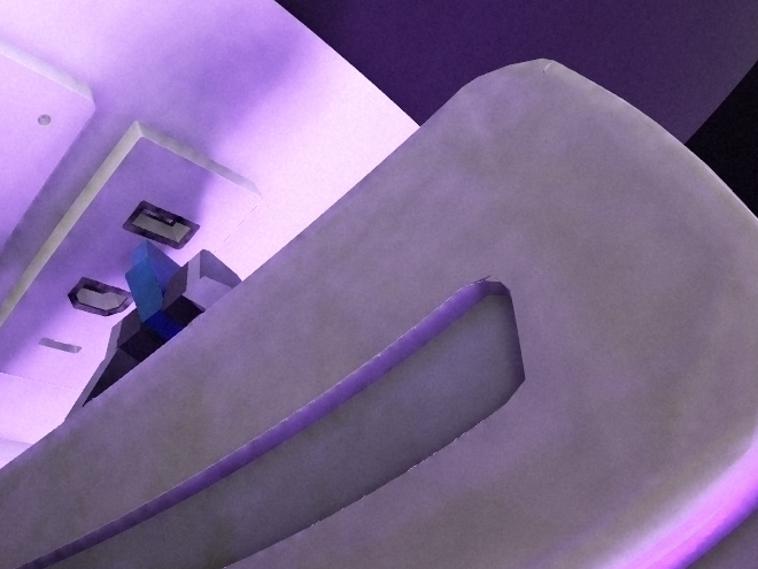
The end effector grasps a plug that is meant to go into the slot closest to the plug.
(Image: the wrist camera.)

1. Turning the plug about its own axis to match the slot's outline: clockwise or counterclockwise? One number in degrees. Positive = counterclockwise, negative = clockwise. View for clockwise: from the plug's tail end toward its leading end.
+11

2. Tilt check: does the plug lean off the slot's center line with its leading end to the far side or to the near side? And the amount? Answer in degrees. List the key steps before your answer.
If it were straight, the plug would be seen about 47° from end-on
It's seen about 37° from end-on
Its tail end leans 47 - 37 = 10° to the near side, so its leading end points to the far side
So: Far side, 10 degrees

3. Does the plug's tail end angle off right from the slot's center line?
No

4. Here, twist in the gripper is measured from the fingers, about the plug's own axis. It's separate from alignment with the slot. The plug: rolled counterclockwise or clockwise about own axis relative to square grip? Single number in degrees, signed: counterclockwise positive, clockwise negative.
-3

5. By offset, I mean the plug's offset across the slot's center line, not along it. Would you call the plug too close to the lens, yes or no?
No
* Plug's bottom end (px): (160, 262)
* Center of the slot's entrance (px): (162, 226)
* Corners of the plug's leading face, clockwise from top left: (131, 251), (146, 238), (189, 273), (174, 284)
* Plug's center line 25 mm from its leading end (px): (166, 318)
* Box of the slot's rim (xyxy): [130, 208, 192, 244]

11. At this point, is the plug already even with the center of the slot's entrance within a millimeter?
No
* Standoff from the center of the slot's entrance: 12.4 mm
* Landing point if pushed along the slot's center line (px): (152, 235)
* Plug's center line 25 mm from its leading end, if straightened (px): (182, 326)
